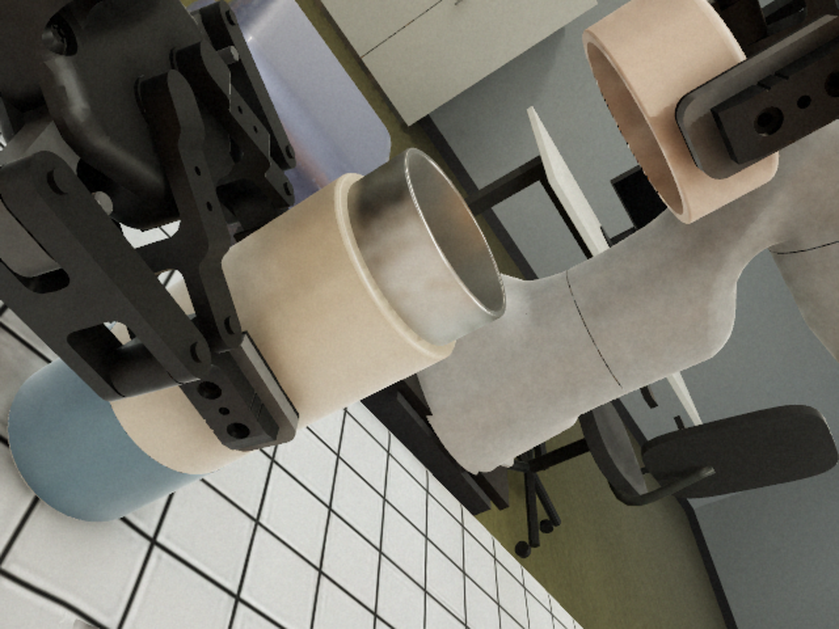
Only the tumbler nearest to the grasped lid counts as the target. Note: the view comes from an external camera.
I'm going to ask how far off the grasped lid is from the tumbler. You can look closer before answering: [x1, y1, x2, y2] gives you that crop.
[320, 0, 800, 480]
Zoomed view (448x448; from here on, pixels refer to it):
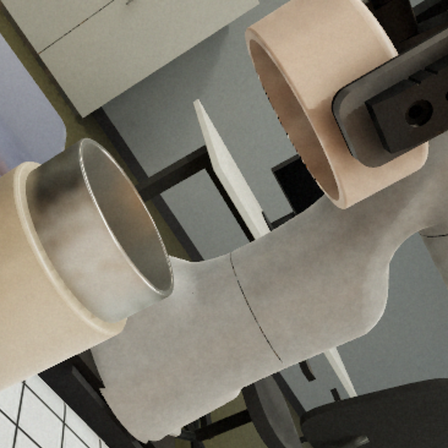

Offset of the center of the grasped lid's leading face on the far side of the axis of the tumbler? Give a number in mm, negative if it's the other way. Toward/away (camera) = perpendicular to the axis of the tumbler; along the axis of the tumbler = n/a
19.7

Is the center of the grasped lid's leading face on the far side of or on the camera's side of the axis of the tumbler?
far side

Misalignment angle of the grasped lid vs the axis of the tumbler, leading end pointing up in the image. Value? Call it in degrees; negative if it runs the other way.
-1

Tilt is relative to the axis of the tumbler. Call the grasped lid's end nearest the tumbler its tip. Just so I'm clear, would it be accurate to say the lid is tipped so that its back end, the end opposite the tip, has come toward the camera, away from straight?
No

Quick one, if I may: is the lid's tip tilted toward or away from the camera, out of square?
Toward
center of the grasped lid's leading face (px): (293, 121)
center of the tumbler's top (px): (130, 215)
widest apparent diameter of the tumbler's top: 180 px
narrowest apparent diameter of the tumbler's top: 44 px
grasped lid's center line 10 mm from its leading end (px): (323, 104)
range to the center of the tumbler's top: 20.0 cm
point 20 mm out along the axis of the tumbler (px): (186, 184)
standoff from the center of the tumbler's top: 55.8 mm
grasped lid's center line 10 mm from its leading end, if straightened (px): (323, 104)
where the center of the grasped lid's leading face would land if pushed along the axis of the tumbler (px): (141, 207)
